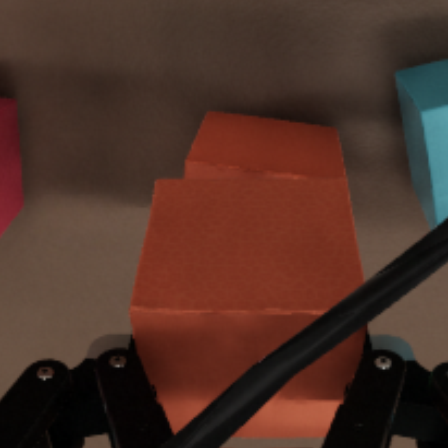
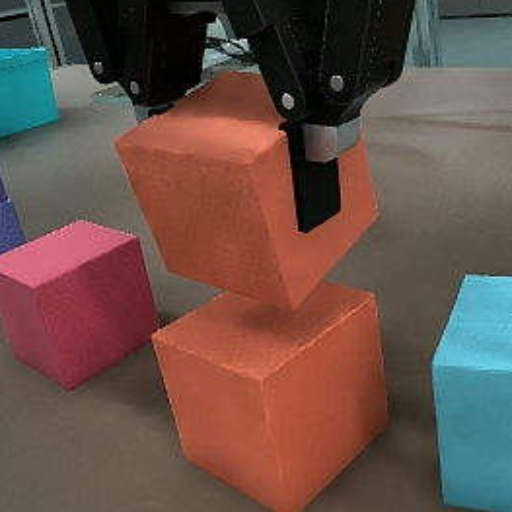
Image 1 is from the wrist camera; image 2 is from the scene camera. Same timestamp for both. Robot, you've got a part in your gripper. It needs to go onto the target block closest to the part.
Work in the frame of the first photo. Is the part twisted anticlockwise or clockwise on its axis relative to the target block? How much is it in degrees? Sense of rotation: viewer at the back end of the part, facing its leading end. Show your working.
Across its leading end, its midline runs from x=162, y=246 to x=340, y=246
Matched to the target block, that would run from x=162, y=239 to x=339, y=253
So it's rolled about 6° anticlockwise
=> Anticlockwise, 6°
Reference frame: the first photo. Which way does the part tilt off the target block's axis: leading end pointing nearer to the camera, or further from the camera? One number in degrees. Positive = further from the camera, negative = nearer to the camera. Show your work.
If it were straight, the part would be seen about 32° from end-on
It's seen about 42° from end-on
Its back end leans 42 - 32 = 10° further from the camera, so its leading end points nearer to the camera
=> -10
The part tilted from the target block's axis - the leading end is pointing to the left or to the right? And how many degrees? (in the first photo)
Left, 4°
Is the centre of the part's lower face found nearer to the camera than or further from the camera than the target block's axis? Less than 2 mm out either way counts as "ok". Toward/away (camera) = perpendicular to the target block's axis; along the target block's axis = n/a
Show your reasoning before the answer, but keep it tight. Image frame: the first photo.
The first photo: leading end at x=251, y=247, target block at x=257, y=246
The second photo: leading end at x=274, y=245, target block at x=263, y=313
Let g be the gap along the axis, d the offset away from the first photo's camera, and s the offset to the right in the first photo
s ≈ -2.0 mm
In the first photo it looks 0.6 mm out along the axis: 0.53 g + 0.85 d + 0.01 s = 0.6
In the second photo it looks 24.3 mm out along the axis: 0.88 g - 0.3 d - 0.37 s = 24.3
Solving: g = 22.3 mm, d = -13.2 mm
=> Nearer
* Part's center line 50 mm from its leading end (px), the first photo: x=251, y=362
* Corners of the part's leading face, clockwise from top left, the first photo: x=154, y=176, x=348, y=175, x=334, y=305, x=170, y=306
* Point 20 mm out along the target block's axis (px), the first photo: x=254, y=275
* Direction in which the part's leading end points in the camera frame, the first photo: [-0.01, -0.54, 0.84]
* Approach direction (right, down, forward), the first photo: [0.05, -0.39, 0.92]
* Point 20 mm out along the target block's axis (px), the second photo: x=254, y=266
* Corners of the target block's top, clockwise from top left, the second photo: x=149, y=333, x=268, y=263, x=376, y=293, x=258, y=381
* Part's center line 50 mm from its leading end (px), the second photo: x=241, y=129
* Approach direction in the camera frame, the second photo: [0.15, 0.93, 0.35]
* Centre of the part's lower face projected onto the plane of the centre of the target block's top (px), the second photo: x=283, y=296
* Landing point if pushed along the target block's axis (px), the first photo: x=255, y=215
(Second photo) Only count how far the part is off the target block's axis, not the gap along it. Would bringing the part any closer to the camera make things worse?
No
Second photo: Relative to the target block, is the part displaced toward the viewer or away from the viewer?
Away from the viewer
